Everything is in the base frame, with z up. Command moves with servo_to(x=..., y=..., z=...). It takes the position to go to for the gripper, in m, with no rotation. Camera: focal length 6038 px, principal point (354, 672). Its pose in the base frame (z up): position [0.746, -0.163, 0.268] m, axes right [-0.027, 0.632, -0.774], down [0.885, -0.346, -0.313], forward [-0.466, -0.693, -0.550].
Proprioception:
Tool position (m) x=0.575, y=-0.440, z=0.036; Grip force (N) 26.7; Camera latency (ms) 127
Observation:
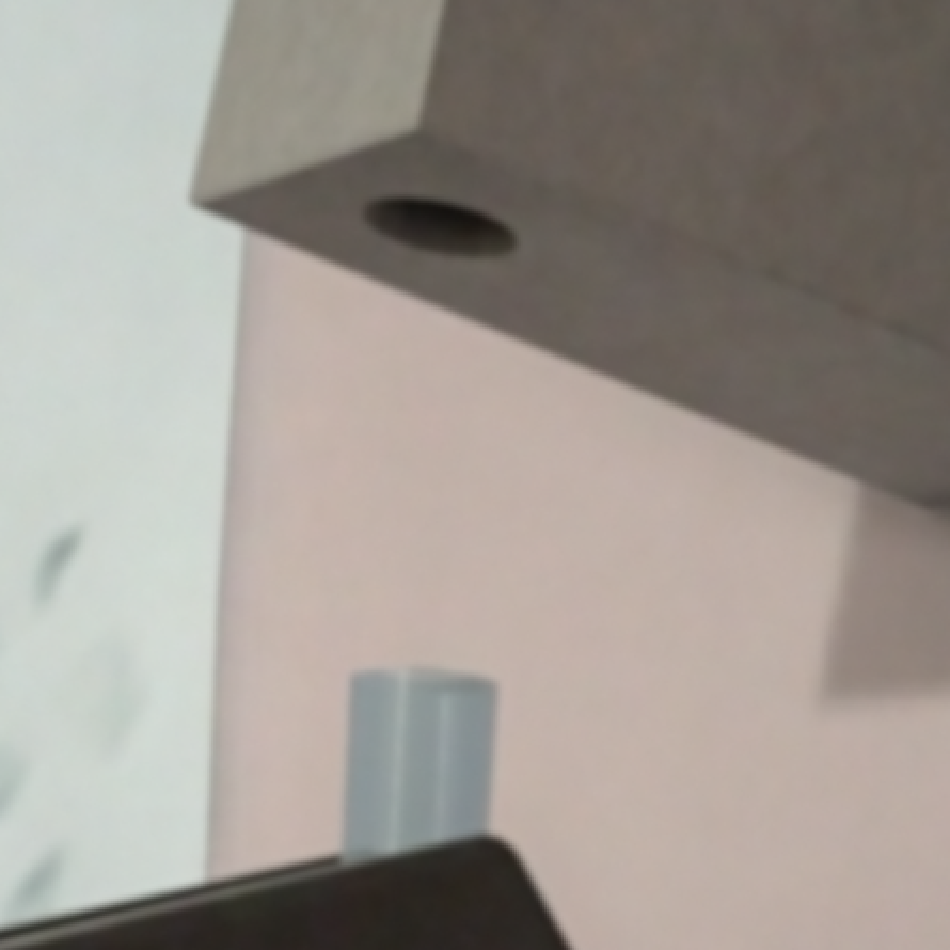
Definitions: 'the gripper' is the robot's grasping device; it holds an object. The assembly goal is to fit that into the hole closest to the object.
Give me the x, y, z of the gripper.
x=0.575, y=-0.440, z=0.036
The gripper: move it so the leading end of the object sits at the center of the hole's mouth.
servo_to(x=0.550, y=-0.428, z=0.045)
